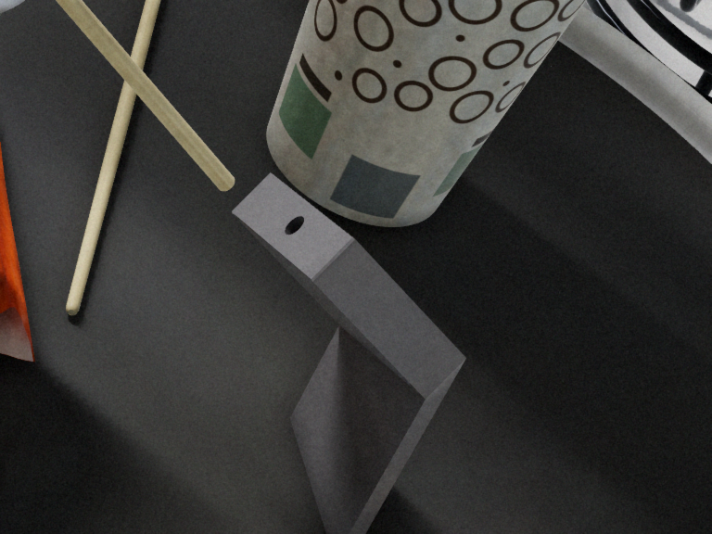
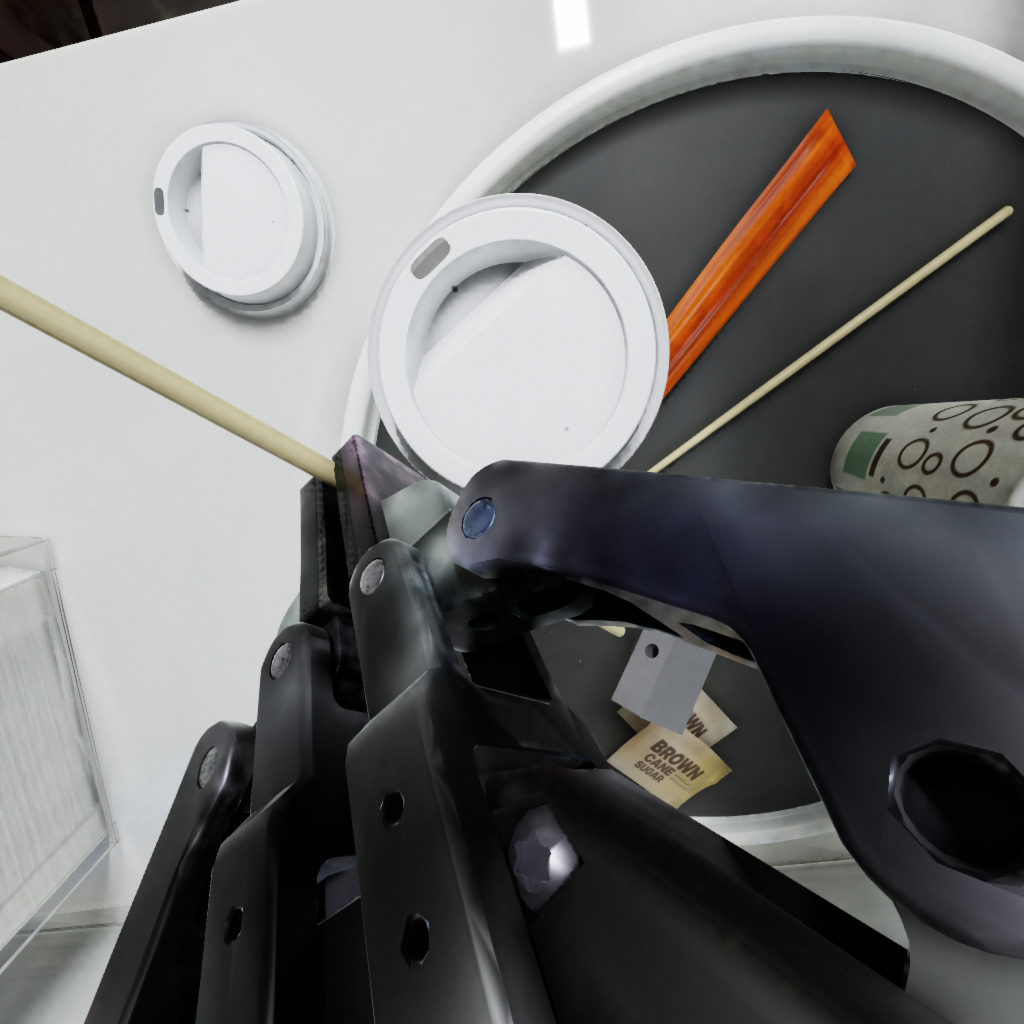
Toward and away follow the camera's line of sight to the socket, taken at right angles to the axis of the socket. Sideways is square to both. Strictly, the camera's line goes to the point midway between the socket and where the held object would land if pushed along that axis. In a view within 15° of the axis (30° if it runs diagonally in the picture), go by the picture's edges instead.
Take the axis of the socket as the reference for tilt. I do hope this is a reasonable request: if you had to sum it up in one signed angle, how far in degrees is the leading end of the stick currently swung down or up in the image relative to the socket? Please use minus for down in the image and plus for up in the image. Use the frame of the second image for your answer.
+3.7°
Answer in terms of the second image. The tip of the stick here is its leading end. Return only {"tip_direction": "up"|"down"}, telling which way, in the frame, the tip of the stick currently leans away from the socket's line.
{"tip_direction": "up"}
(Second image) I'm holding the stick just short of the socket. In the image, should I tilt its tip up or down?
Down
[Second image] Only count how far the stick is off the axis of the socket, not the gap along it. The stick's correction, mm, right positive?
4.0 mm
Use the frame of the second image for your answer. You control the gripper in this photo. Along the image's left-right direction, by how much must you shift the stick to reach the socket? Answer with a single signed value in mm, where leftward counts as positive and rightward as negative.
-4.0 mm
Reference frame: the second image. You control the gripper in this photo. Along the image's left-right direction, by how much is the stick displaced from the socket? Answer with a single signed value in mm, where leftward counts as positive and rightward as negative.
+4.0 mm
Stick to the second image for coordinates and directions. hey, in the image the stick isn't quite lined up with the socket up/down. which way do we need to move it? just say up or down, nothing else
down
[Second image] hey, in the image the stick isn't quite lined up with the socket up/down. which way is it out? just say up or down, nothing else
up
